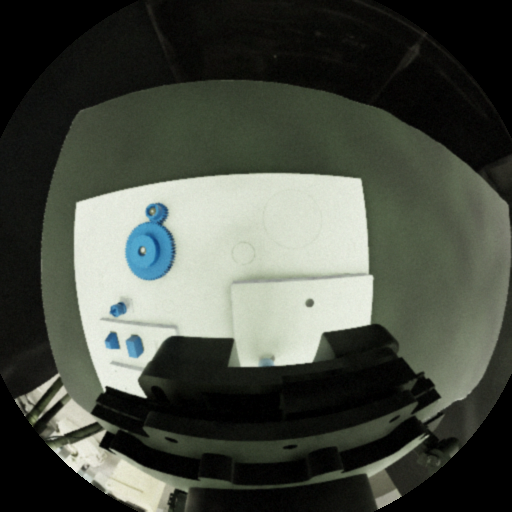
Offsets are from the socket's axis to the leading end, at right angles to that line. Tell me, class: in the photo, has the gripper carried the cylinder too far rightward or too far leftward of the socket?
It has carried it too far leftward.
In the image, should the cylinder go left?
No
